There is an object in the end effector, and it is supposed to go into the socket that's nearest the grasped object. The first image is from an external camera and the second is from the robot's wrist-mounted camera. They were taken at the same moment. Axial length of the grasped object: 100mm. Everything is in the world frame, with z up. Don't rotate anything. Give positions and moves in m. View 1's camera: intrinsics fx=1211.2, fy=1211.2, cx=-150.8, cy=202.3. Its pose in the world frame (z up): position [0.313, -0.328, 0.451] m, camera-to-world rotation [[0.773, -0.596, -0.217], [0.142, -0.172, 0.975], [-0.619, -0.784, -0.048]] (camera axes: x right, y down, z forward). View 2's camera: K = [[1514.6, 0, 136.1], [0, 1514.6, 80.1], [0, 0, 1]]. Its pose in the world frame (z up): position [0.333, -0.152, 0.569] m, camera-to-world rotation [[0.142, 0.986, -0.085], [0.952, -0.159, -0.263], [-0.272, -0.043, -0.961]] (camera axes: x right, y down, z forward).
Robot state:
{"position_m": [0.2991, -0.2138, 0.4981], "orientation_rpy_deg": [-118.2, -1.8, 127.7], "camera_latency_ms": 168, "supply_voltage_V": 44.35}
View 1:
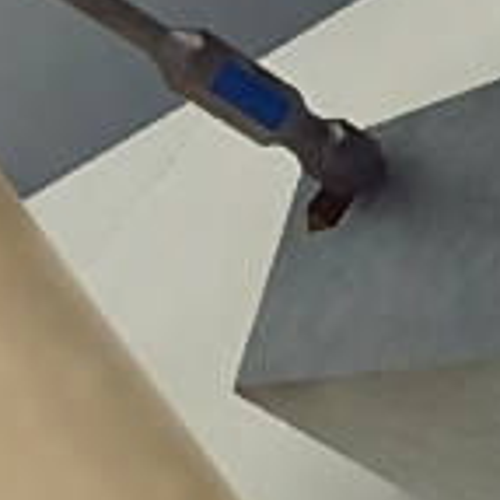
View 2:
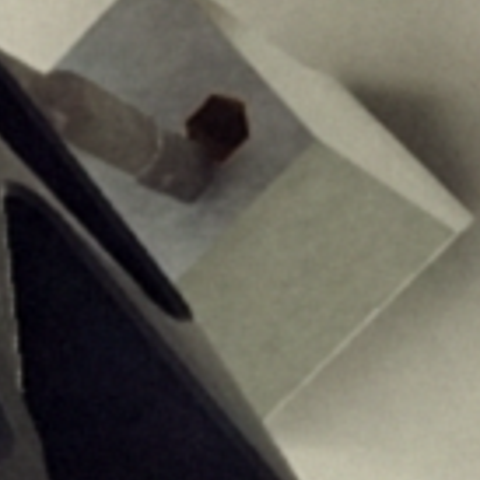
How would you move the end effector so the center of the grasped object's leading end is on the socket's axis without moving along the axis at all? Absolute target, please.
[0.2943, -0.2106, 0.4972]
